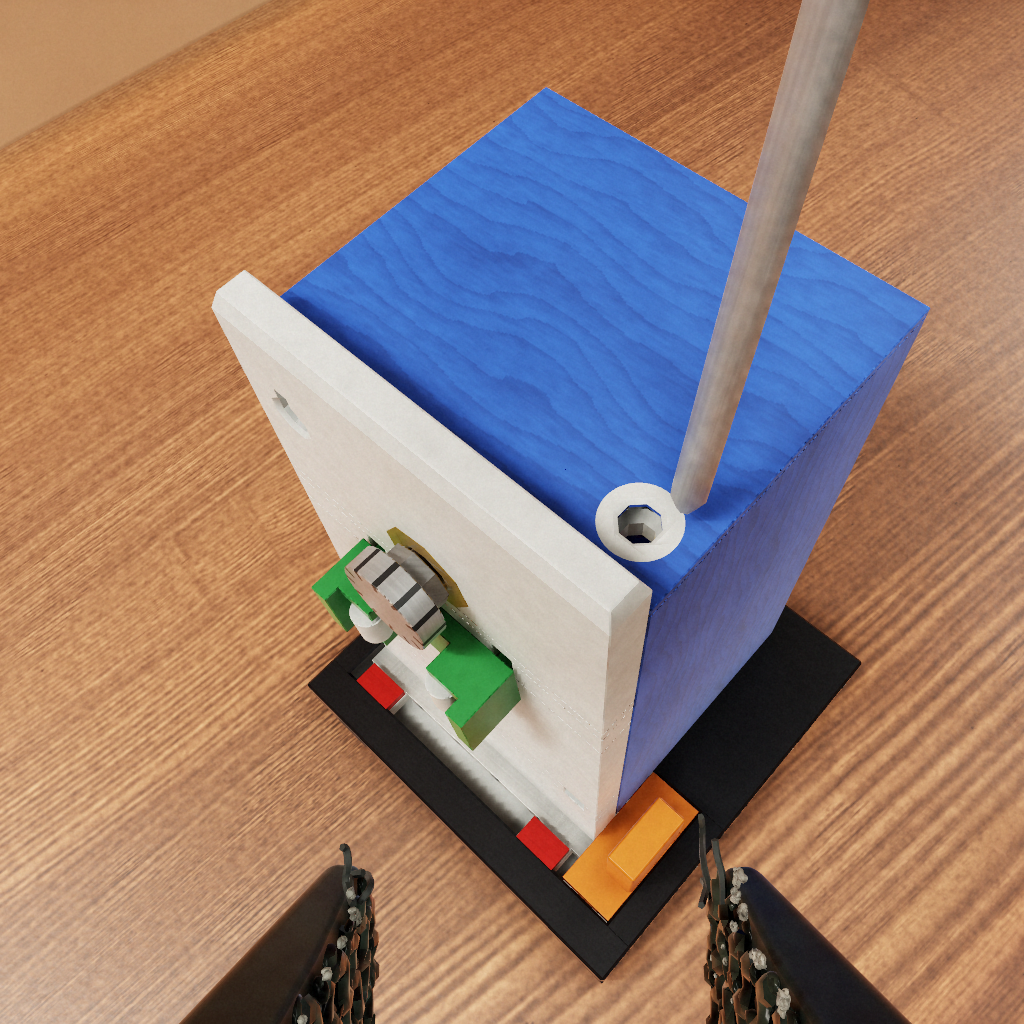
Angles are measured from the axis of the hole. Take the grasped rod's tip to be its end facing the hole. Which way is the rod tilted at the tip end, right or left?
Left

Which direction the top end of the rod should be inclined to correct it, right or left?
It should be inclined to the left.

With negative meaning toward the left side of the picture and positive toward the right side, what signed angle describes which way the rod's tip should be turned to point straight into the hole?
+3°

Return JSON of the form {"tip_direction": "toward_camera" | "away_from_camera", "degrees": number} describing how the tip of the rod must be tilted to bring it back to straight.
{"tip_direction": "away_from_camera", "degrees": 8}

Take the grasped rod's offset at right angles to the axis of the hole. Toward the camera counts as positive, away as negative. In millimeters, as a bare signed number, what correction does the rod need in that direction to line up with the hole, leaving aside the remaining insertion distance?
2

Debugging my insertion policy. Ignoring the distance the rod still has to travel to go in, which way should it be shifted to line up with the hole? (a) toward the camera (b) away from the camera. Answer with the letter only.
a

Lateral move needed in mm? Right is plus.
-8 mm

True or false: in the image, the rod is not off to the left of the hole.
True

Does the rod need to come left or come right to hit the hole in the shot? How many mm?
Left, 8 mm
